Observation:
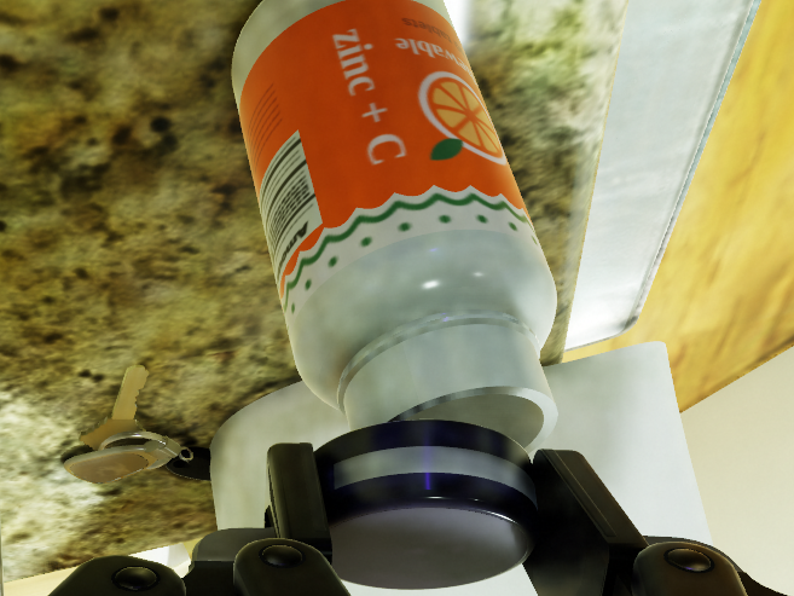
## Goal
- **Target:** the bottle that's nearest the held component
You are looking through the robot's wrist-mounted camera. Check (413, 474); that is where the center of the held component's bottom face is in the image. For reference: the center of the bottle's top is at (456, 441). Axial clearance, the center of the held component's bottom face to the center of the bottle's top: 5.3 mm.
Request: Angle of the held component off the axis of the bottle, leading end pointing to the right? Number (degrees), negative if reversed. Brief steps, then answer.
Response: Leading end at (413, 474)
10 mm back along its center line: (416, 526)
If it were straight, that would be at (427, 525)
The difference has a component of 10.9 px to the left
At about 5.93 px/mm, that's 10.9 / 5.93 = 1.8 mm
Its back end leans asin(1.8 / 10) = 10° that way, so its leading end points to the right
Final answer: 10

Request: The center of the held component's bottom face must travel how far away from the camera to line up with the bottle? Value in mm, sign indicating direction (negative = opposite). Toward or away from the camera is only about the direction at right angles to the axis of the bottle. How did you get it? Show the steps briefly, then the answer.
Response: Leading end at (413, 474), bottle at (456, 441)
Gap along the axis ≈ 5.3 mm
Pushed straight on, it lands at (406, 448)
Its miss has a component of 7.3 px nearer to the camera
Scale that way ≈ 2.49 px/mm
Offset = 7.3 / 2.49 = 2.9 mm
Final answer: 2.9
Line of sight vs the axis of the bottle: 64 degrees
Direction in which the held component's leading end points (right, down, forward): [0.04, -0.88, 0.46]
